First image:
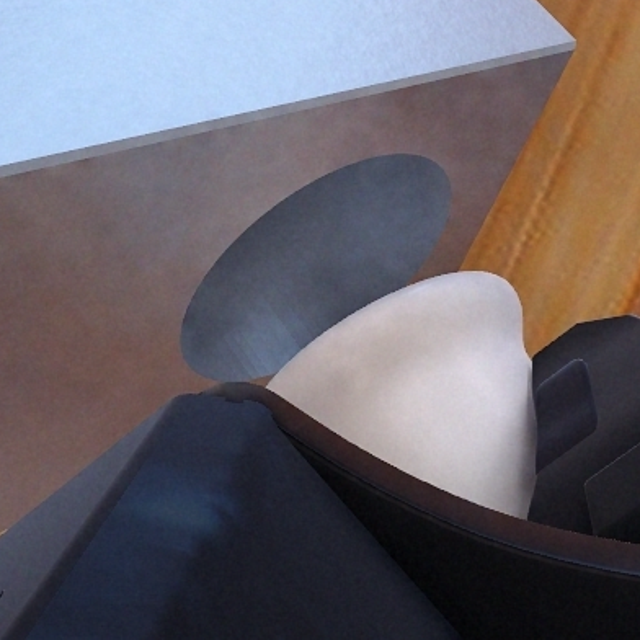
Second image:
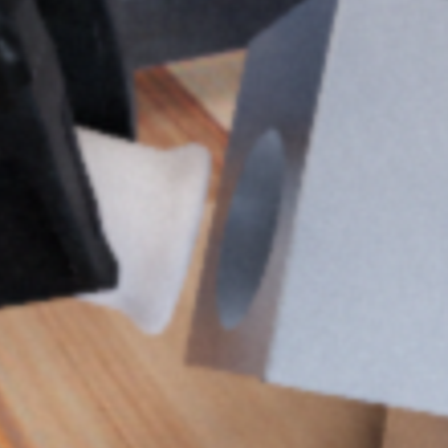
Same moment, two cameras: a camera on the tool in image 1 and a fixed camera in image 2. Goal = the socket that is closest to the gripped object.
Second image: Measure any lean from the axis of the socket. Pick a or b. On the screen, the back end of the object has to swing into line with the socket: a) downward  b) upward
a

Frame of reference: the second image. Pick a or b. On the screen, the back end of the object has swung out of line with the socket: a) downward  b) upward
b

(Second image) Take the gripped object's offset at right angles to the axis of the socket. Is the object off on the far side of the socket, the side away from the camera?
Yes

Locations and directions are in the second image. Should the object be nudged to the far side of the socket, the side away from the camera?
No

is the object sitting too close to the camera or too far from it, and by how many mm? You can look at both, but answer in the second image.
too far from the camera, 5.4 mm

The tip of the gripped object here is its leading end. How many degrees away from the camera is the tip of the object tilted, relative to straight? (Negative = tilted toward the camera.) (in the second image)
-5.0°

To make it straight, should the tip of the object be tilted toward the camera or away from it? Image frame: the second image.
The tip should be tilted 5.0° away from the camera.

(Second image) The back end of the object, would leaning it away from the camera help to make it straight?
No

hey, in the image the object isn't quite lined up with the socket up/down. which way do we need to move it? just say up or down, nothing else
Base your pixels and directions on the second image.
up

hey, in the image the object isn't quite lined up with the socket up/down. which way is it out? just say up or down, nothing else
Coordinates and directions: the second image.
down
